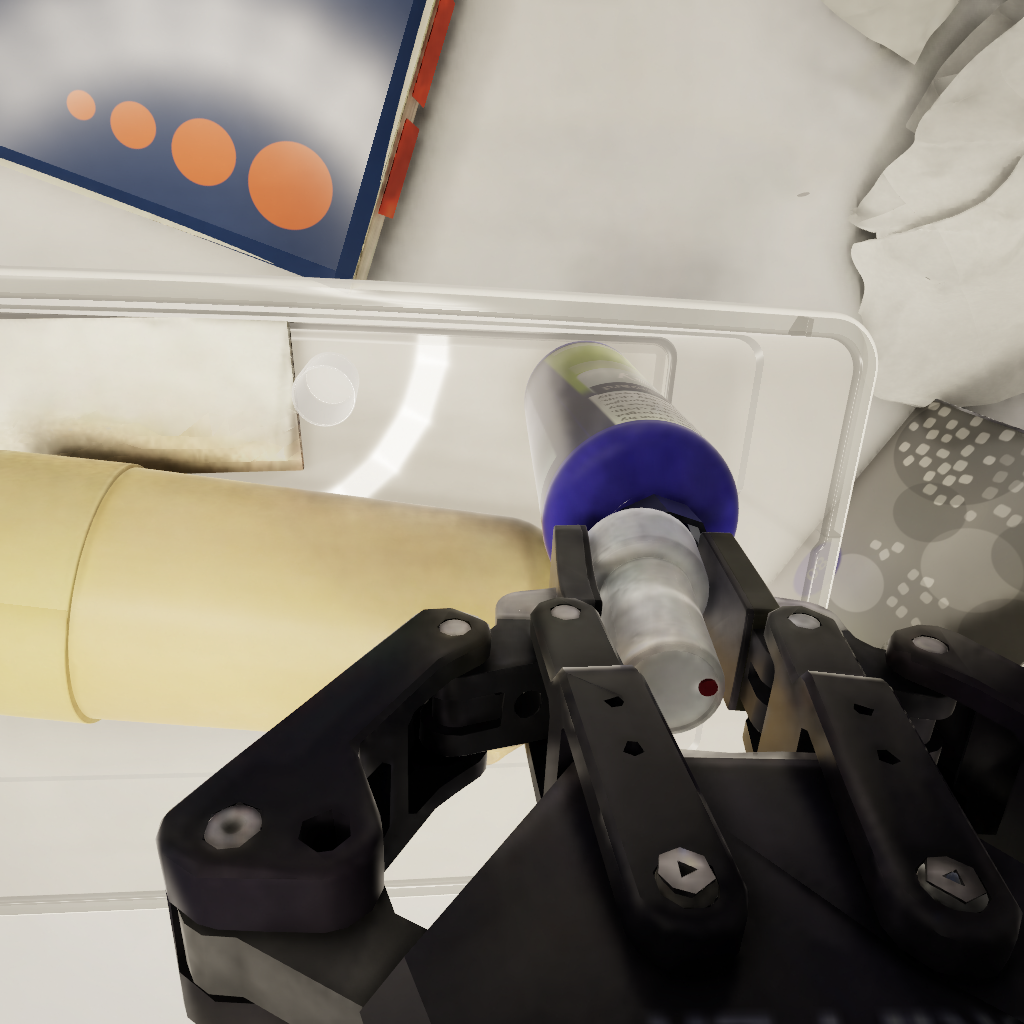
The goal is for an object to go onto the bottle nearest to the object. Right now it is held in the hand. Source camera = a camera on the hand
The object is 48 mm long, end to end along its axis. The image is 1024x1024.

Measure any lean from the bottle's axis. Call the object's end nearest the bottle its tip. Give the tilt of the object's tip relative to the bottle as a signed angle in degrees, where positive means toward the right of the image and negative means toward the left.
+6.2°
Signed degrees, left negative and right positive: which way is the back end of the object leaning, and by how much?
-6.2°
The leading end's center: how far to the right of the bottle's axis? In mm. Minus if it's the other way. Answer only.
-7.7
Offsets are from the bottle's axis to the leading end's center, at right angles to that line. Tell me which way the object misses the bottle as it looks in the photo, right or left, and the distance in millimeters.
Left, 7.7 millimeters
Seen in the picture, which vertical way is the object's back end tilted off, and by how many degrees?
Down, 1.8°
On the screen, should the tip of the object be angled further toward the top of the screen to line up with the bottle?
No
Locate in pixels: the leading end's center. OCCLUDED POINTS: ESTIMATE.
(636, 564)
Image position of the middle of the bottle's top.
(666, 558)
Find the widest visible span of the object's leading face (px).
125 px
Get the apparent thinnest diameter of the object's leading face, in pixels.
109 px
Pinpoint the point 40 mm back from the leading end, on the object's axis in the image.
(671, 665)
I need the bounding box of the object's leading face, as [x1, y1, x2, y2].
[574, 507, 698, 617]
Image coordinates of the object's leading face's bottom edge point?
(632, 618)
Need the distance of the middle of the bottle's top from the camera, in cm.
18.0 cm
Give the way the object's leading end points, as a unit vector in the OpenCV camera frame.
[-0.01, -0.39, 0.92]
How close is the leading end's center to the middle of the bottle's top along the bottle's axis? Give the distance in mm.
2.1 mm
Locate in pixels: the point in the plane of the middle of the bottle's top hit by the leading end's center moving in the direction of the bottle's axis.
(633, 560)
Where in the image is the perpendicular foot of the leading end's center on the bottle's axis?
(669, 561)
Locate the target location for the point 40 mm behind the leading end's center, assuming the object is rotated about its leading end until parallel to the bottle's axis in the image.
(695, 658)
